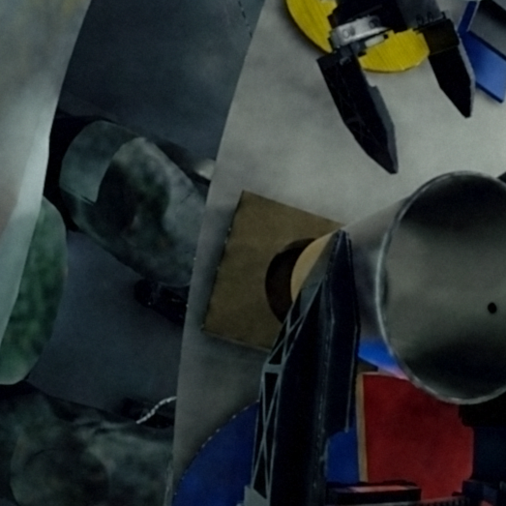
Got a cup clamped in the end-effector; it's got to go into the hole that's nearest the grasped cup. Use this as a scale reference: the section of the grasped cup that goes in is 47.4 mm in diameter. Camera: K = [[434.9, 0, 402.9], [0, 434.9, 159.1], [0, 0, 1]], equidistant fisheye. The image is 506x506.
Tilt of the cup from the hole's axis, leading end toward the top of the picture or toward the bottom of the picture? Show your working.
Leading end at [341, 287]
50 mm back along its center line: [410, 288]
If it were straight, that would be at [395, 257]
The difference has a component of 27.6 px toward the bottom of the picture
At about 3.08 px/mm, that's 27.6 / 3.08 = 9.0 mm
Its tail end leans asin(9.0 / 50) = 10° that way, so its leading end points toward the top of the picture
Answer: up
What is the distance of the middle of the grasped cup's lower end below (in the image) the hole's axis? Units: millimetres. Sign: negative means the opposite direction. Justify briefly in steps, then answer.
Leading end at [341, 287], hole at [315, 287]
Gap along the axis ≈ 38.5 mm
Pushed straight in, it lands at [315, 301]
Its miss has a component of 13.9 px toward the bottom of the picture
Scale that way ≈ 1.97 px/mm
Offset = 13.9 / 1.97 = 7.1 mm
Answer: +7.1
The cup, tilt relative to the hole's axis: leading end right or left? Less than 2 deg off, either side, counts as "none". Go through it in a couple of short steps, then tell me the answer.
Leading end at [341, 287]
50 mm back along its center line: [410, 288]
If it were straight, that would be at [395, 257]
The difference has a component of 16.5 px right
At about 2.88 px/mm, that's 16.5 / 2.88 = 5.7 mm
Its tail end leans asin(5.7 / 50) = 7° that way, so its leading end points left
Answer: left
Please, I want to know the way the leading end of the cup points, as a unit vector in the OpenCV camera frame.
[-0.55, 0.24, 0.80]
